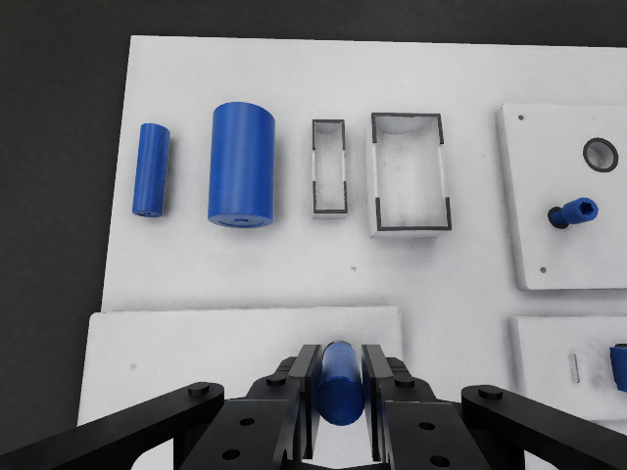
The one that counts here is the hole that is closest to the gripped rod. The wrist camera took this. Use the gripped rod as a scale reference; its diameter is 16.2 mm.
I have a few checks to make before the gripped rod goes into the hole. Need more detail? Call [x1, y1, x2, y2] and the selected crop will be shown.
[320, 300, 420, 400]
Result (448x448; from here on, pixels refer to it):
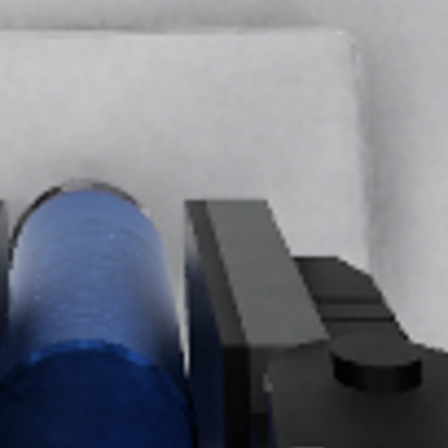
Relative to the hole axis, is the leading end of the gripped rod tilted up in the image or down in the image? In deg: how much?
up, 5 degrees
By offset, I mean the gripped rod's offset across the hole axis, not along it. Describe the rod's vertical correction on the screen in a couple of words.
Move it down
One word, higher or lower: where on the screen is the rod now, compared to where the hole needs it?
higher
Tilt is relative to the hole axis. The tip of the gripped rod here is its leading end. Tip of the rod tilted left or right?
Right
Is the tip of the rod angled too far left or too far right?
Too far right
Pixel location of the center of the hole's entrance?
(85, 263)
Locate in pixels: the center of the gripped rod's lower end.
(90, 262)
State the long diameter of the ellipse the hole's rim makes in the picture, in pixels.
165 px
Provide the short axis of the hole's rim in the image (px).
154 px
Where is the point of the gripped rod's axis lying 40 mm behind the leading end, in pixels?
(87, 397)
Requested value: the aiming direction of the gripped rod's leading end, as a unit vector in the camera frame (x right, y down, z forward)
[0.09, 0.10, 0.99]
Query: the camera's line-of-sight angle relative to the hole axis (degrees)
12 degrees
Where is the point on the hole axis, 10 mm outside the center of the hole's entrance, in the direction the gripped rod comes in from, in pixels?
(97, 280)
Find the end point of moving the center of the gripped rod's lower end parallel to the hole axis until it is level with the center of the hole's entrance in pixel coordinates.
(86, 256)
